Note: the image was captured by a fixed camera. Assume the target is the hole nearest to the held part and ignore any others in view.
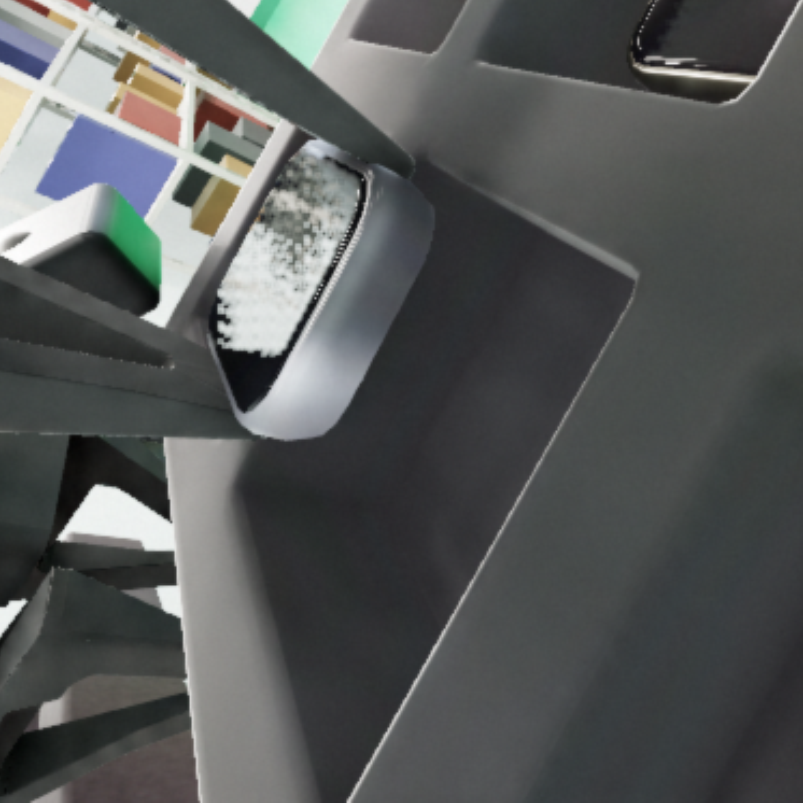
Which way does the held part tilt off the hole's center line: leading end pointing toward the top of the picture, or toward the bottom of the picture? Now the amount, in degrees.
0°
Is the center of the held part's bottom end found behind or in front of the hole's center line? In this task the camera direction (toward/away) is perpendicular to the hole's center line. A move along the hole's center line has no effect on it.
behind
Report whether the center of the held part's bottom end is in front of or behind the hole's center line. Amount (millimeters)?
behind, 21.2 mm
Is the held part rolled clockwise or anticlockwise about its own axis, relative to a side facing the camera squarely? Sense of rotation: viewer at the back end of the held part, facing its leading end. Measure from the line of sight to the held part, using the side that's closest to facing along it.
clockwise
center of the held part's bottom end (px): (350, 290)
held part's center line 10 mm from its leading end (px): (285, 265)
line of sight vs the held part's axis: 68°
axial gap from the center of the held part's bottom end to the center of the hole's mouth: 0.9 mm
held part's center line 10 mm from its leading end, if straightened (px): (285, 264)
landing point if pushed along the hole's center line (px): (355, 293)
